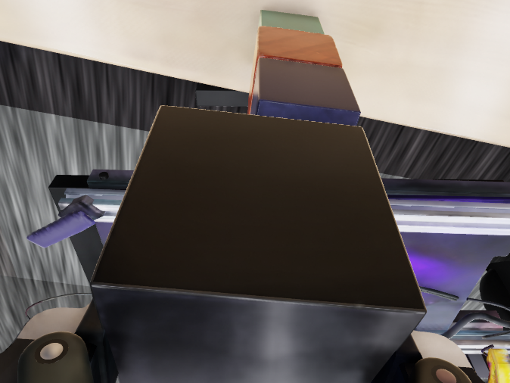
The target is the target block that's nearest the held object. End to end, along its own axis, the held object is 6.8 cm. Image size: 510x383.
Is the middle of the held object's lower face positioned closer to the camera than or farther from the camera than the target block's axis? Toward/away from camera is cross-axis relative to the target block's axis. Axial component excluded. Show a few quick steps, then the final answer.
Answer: Leading end at [251, 191], target block at [299, 150]
Gap along the axis ≈ 52.6 mm
Pushed straight on, it lands at [253, 120]
Its miss has a component of 33.3 px closer to the camera
Scale that way ≈ 1.73 px/mm
Offset = 33.3 / 1.73 = 19.2 mm
So: Closer
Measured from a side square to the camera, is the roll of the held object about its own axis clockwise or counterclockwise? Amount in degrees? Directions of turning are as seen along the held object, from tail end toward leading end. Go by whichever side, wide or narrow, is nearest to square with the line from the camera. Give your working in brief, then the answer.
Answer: Across its leading end, its midline runs from [164, 183] to [336, 199]
Square to the camera, that would run from [164, 189] to [338, 193]
So it's rolled about 6° clockwise
So: 6 deg clockwise
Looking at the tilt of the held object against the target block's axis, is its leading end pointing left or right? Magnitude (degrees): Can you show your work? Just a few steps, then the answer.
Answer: Leading end at [251, 191]
50 mm back along its center line: [249, 308]
If it were straight, that would be at [249, 307]
The difference has a component of 0.4 px left
At about 3.53 px/mm, that's 0.4 / 3.53 = 0.1 mm
Its tail end leans asin(0.1 / 50) = 0° that way
So: 0 deg
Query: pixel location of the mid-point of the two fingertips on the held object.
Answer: [247, 262]
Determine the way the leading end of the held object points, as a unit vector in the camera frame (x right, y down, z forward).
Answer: [0.02, -0.68, 0.73]
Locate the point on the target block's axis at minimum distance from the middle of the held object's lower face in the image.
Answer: [309, 223]
